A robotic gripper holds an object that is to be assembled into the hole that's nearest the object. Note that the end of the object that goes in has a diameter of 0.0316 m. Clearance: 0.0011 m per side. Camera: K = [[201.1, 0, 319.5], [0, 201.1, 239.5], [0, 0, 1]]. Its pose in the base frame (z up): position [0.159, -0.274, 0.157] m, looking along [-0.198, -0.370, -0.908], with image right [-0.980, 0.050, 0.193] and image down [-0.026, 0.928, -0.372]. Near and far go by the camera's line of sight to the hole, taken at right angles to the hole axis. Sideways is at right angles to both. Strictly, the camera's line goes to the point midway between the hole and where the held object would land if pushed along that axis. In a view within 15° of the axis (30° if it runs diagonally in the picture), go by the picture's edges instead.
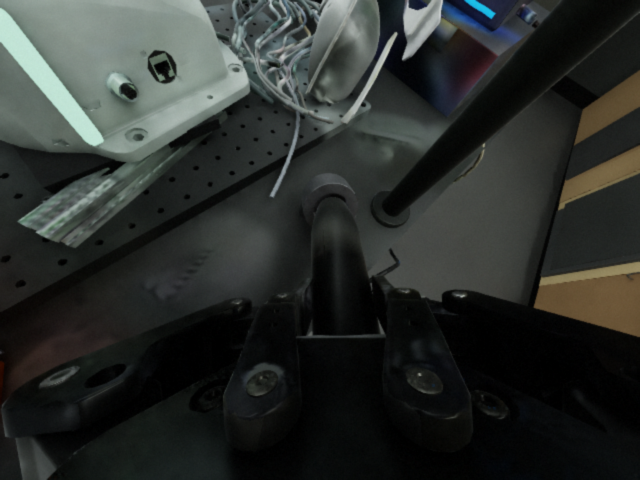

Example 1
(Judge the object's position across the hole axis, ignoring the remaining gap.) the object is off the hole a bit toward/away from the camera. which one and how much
toward, 5.7 mm
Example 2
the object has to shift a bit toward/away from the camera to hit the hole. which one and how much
away, 5.7 mm
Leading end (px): (331, 206)
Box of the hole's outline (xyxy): [313, 193, 348, 225]
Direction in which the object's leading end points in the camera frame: [-0.04, -0.79, 0.61]
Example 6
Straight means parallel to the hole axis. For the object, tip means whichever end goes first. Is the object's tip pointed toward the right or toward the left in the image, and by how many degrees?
Toward the right, 10°
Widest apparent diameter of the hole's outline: 36 px
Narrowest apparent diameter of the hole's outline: 31 px
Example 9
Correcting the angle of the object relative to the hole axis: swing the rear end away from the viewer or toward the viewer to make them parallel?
Toward
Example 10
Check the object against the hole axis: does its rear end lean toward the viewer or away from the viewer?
Away
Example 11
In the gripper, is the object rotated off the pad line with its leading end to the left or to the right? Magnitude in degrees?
Left, 3°
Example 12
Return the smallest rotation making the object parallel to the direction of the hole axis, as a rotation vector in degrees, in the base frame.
[16, -2, 2]
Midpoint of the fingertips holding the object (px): (342, 292)
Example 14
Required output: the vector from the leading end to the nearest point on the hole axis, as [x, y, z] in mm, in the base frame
[-1.3, 3.1, -4.8]
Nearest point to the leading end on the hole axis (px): (332, 212)
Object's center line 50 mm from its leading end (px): (336, 252)
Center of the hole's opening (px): (331, 210)
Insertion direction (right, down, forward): [-0.13, -0.59, 0.80]
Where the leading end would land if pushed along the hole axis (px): (330, 204)
